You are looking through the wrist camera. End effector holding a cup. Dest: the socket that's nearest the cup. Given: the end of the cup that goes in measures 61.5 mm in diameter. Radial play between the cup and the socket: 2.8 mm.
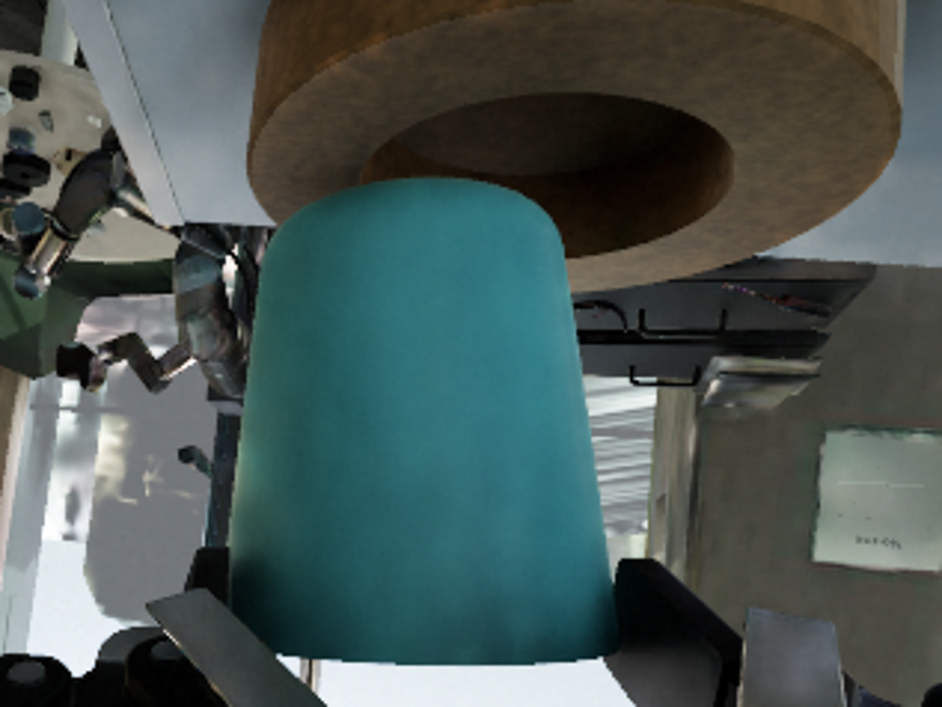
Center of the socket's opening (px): (534, 193)
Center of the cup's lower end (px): (406, 219)
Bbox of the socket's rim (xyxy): [359, 93, 736, 261]
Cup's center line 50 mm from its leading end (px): (408, 466)
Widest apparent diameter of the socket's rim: 378 px
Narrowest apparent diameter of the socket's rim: 167 px
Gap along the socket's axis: 4.0 mm
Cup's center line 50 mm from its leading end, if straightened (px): (383, 462)
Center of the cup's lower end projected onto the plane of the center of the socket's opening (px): (408, 200)
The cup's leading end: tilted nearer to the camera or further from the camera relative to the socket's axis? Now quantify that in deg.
Nearer, 5°
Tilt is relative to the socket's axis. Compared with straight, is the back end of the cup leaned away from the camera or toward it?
Away from the camera
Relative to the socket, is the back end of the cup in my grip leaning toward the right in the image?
Yes
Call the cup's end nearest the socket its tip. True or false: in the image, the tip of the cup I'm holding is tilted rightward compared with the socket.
False
